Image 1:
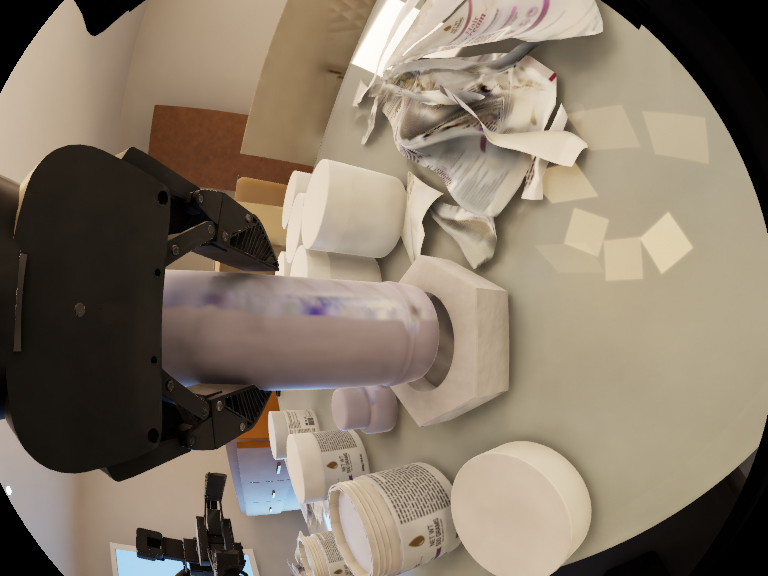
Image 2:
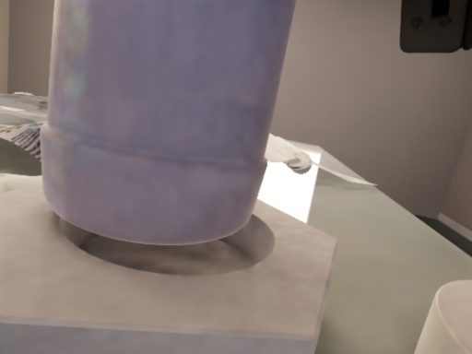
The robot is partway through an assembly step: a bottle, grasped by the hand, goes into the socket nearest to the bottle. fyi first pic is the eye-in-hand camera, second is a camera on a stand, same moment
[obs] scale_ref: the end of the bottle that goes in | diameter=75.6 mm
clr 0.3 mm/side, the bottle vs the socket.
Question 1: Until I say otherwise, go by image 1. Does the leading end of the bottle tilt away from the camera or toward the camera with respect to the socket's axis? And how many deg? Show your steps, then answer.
Leading end at (411, 333)
50 mm back along its center line: (351, 333)
If it were straight, that would be at (351, 333)
The difference has a component of 0.1 px toward the camera
At about 0.58 px/mm, that's 0.1 / 0.58 = 0.2 mm
Its rear end leans asin(0.2 / 50) = 0° that way
=> 0 degrees
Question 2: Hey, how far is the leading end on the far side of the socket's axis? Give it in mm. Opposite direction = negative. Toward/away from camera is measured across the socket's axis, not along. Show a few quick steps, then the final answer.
Image 1: leading end at (411, 333), socket at (419, 341)
Image 2: leading end at (155, 206), socket at (175, 219)
Let g be the gap along the axis, d the offset away from image 1's camera, and s the offset downward in image 1
s ≈ -6.6 mm
In image 1 it looks 5.9 mm out along the axis: 0.81 g + 0.59 d + 0.01 s = 5.9
In image 2 it looks 4.1 mm out along the axis: 0.93 g - 0.2 d - 0.32 s = 4.1
Solving: g = 3.3 mm, d = 5.5 mm
=> 5.5
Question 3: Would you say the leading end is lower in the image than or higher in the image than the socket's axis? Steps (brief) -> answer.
Leading end at (411, 333), socket at (419, 341)
Gap along the axis ≈ 3.3 mm
Pushed straight in, it lands at (415, 333)
Its miss has a component of 8.7 px up in the image
Scale that way ≈ 1.31 px/mm
Offset = 8.7 / 1.31 = 6.6 mm
=> Higher
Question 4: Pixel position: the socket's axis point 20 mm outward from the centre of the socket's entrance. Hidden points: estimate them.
(397, 342)
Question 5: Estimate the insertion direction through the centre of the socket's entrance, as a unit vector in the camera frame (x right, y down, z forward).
[0.87, 0.07, 0.49]
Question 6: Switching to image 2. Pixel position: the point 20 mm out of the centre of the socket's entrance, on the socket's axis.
(182, 168)
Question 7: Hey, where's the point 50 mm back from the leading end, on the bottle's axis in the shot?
(174, 69)
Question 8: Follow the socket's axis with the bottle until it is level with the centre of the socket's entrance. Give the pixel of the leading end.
(154, 214)
